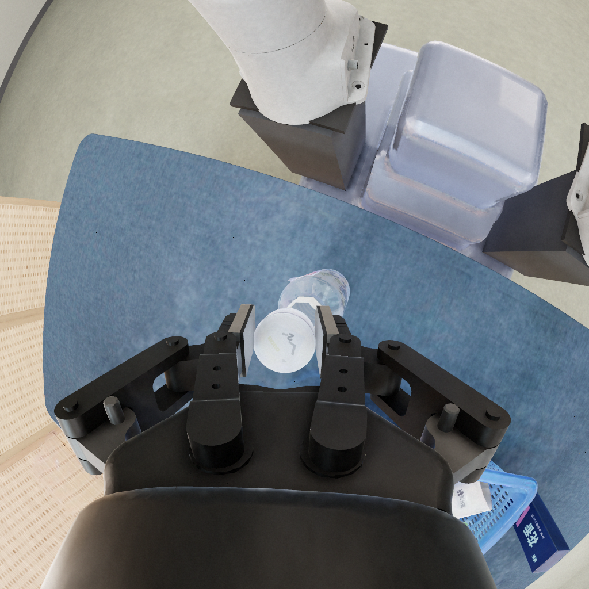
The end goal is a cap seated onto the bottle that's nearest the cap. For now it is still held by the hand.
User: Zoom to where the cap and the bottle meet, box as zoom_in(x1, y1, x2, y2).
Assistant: zoom_in(230, 270, 350, 390)
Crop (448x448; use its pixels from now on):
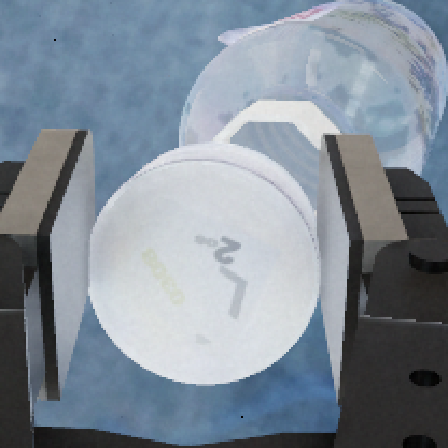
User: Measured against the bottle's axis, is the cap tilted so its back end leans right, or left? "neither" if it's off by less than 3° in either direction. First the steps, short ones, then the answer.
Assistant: Leading end at (214, 245)
20 mm back along its center line: (202, 273)
If it were straight, that would be at (180, 281)
The difference has a component of 21.5 px right
At about 6.91 px/mm, that's 21.5 / 6.91 = 3.1 mm
Its back end leans asin(3.1 / 20) = 9° that way, so its leading end points left
Answer: right
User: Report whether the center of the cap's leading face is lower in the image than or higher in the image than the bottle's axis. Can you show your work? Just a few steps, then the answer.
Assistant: Leading end at (214, 245), bottle at (266, 181)
Gap along the axis ≈ 36.9 mm
Pushed straight on, it lands at (262, 195)
Its miss has a component of 14.0 px down in the image
Scale that way ≈ 5.16 px/mm
Offset = 14.0 / 5.16 = 2.7 mm
Answer: lower
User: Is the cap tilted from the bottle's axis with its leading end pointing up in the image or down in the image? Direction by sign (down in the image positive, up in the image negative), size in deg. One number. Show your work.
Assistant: Leading end at (214, 245)
20 mm back along its center line: (202, 273)
If it were straight, that would be at (180, 281)
The difference has a component of 9.1 px up in the image
At about 6.78 px/mm, that's 9.1 / 6.78 = 1.3 mm
Its back end leans asin(1.3 / 20) = 4° that way, so its leading end points down in the image
Answer: 4
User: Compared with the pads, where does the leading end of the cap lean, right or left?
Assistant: right
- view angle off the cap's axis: 13°
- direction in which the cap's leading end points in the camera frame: [0.07, -0.06, 1.00]
